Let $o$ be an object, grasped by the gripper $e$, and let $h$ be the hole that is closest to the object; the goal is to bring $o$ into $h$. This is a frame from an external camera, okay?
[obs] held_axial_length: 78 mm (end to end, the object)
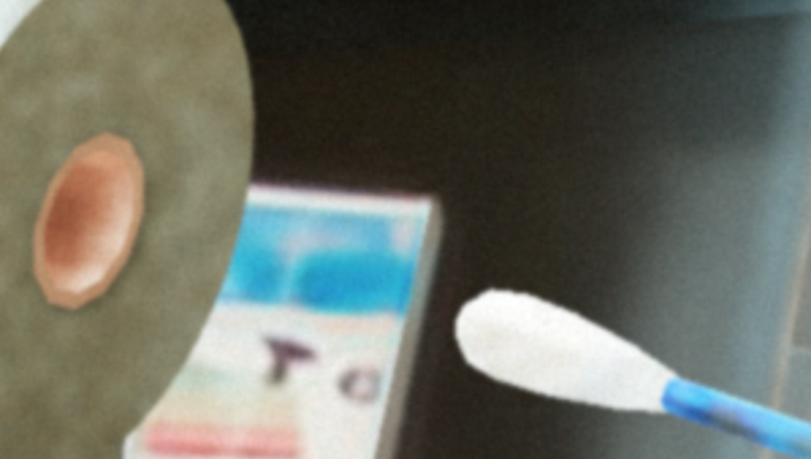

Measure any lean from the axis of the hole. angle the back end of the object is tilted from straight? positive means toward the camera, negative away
+4°
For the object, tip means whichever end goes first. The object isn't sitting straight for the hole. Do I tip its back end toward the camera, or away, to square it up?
Away
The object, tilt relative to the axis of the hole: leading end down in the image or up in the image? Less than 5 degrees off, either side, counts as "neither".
neither
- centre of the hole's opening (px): [89, 221]
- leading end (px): [465, 320]
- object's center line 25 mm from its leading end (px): [783, 433]
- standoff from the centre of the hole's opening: 29.7 mm
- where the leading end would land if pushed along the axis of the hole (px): [101, 198]
